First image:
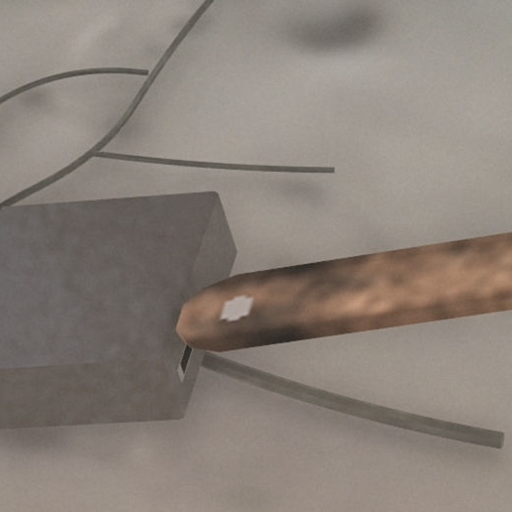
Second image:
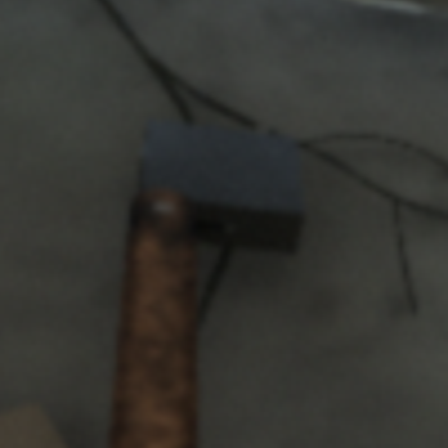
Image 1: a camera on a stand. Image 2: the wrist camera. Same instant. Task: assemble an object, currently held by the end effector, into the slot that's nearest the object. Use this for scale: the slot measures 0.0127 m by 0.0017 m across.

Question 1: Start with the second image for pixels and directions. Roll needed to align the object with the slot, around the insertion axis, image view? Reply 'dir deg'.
cw 2
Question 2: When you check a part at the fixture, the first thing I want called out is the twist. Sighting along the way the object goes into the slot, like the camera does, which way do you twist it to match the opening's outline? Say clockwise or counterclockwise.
clockwise
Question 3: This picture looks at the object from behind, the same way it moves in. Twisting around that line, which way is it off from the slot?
Counterclockwise.
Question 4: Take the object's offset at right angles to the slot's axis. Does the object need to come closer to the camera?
No.
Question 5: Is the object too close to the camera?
Yes.
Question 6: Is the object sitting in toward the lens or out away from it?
in
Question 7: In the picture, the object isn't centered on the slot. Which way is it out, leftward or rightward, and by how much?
Leftward, 5.6 mm
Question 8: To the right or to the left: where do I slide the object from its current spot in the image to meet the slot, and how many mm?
To the right, 5.6 mm
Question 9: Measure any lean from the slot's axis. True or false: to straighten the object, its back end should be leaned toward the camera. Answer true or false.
false
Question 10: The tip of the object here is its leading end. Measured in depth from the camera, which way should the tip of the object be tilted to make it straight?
Toward the camera
